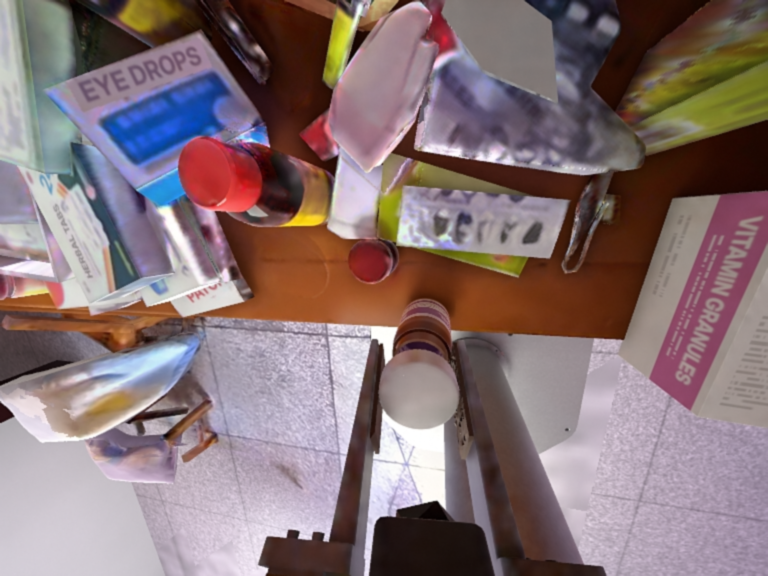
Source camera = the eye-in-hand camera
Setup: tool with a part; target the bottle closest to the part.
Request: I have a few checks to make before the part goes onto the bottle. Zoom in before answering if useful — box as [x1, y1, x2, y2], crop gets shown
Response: [340, 270, 490, 420]
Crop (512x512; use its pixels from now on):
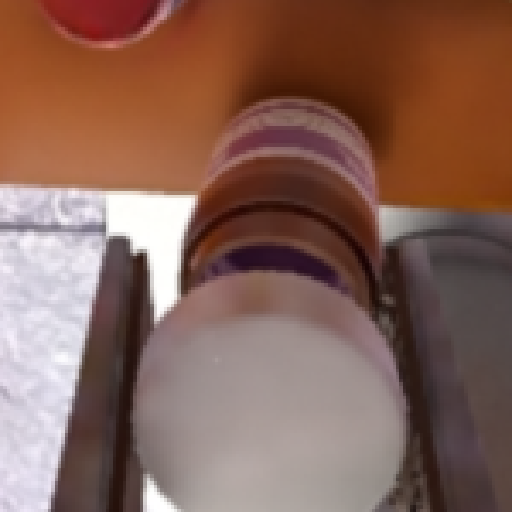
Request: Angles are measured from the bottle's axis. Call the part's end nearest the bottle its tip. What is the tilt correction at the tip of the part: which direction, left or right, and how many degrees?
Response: Right, 6.0°
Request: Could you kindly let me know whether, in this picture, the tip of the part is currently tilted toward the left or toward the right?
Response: The tip is tilted toward the left.
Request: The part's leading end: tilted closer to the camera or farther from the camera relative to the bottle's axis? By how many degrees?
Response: farther, 1.3°
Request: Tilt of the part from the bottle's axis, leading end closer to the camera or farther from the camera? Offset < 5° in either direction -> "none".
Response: none
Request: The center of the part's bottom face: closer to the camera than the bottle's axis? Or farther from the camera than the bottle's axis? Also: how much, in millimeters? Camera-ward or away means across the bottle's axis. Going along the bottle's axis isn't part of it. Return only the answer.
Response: 0 mm
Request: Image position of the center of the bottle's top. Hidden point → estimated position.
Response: x=272, y=322
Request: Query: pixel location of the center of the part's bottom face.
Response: x=266, y=386
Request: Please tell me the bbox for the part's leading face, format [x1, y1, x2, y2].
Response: [138, 269, 396, 494]
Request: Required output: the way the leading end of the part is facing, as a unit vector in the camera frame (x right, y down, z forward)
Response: [0.09, -0.25, 0.96]
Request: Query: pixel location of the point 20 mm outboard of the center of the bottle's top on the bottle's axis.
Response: x=262, y=398
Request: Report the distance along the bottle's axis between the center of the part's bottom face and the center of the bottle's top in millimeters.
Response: 18 mm
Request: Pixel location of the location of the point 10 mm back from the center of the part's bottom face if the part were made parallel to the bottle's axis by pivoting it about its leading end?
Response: x=260, y=431
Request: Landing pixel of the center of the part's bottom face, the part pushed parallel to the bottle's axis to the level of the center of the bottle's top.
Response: x=274, y=321
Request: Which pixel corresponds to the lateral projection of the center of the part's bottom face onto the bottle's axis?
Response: x=264, y=387
